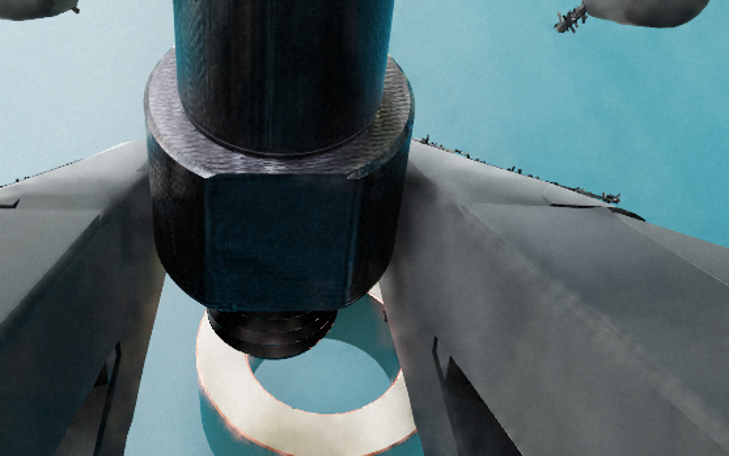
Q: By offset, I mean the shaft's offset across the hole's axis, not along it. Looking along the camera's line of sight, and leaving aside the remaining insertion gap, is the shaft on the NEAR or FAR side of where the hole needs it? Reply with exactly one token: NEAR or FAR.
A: NEAR
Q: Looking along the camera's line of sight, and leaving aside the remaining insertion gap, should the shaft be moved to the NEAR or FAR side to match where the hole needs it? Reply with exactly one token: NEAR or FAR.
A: FAR
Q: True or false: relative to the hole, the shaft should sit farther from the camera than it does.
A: True
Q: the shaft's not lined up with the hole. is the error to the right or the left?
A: to the left
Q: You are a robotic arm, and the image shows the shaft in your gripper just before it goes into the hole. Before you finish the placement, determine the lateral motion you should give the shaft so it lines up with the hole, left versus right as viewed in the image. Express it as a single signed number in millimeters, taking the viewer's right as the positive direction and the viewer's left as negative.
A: +5 mm
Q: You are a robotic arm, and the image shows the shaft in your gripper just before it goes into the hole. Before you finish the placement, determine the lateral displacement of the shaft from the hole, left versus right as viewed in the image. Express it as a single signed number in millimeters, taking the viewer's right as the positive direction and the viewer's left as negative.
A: -5 mm
